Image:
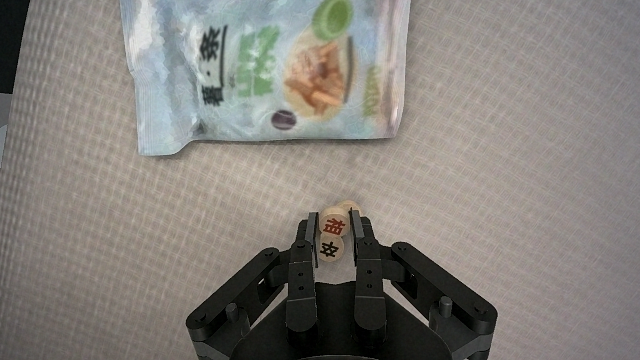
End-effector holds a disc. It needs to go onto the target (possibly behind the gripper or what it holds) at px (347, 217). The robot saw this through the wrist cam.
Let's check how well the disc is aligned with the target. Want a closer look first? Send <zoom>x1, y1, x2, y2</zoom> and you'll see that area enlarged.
<zoom>270, 170, 370, 270</zoom>
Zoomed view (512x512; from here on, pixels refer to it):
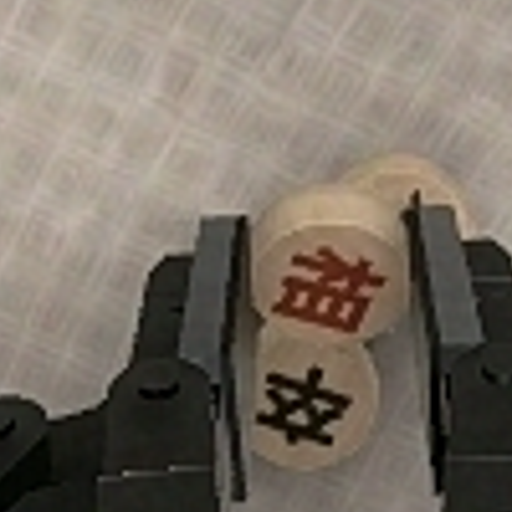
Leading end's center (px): [329, 241]
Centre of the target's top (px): [398, 242]
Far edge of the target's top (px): [406, 311]
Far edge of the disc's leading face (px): [338, 302]
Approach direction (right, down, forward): [0.03, -0.20, 0.98]
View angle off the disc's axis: 38°
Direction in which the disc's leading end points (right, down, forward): [0.03, -0.50, 0.86]
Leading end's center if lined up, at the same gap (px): [402, 264]
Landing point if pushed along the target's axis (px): [327, 220]
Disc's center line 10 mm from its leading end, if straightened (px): [330, 265]

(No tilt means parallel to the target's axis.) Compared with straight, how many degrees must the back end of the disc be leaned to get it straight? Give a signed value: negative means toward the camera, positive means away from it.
-19°

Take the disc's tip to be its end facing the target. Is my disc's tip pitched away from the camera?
No.

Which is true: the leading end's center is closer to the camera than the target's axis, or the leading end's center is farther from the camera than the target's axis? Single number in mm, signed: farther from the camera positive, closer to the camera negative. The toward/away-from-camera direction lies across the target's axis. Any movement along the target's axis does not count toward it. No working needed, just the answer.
-4.9

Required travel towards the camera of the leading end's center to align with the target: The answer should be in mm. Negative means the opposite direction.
-4.9

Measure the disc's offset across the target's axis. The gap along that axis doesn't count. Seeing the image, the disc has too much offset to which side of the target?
The left
